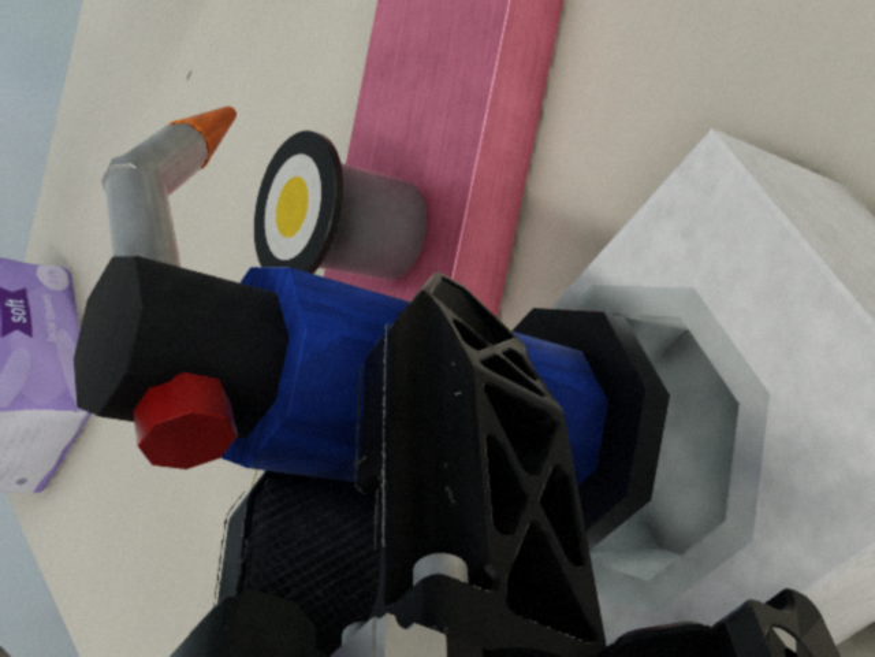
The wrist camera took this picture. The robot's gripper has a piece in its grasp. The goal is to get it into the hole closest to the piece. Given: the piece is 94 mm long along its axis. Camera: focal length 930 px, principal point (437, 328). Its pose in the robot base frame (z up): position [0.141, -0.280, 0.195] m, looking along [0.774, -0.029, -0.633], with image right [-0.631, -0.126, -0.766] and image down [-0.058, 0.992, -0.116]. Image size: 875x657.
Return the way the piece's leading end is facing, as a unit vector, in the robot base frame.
[-0.02, 0.09, -1.00]
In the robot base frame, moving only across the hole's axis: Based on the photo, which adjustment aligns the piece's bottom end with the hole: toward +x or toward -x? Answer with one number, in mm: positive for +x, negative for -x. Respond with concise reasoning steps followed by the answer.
Move toward the bottom of the picture ≈ 1.4 mm, along [-0.10, 1.00, 0.00]
Move further from the camera ≈ -10.6 mm, along [1.00, 0.10, 0.00]
x: 1.4 × -0.1 + -10.6 × 1.0 = -10.7 mm
Answer: -10.7
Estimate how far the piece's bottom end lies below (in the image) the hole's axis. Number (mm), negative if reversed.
-1.4
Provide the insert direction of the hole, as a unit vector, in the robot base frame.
[0.00, 0.00, -1.00]
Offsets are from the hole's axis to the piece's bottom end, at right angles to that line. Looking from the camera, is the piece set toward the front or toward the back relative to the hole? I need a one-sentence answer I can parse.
It is set toward the back.
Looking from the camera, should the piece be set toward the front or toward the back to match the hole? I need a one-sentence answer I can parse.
It should be set toward the front.
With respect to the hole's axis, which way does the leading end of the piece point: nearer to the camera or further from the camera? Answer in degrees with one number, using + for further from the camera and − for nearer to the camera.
-1
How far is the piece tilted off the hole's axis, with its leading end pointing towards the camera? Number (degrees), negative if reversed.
1
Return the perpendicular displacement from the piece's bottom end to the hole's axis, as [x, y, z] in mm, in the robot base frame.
[-10.7, 0.4, 0.0]
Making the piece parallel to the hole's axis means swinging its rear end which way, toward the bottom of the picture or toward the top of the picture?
down
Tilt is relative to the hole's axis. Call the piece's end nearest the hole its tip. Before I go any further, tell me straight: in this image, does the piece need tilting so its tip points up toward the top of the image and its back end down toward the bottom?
Yes
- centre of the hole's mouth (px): (621, 440)
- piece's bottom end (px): (568, 429)
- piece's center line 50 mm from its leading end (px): (364, 387)
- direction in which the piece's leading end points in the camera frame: [0.76, 0.21, 0.61]
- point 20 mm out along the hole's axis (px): (549, 435)
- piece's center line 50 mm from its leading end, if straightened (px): (363, 415)
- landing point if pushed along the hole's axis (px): (580, 430)
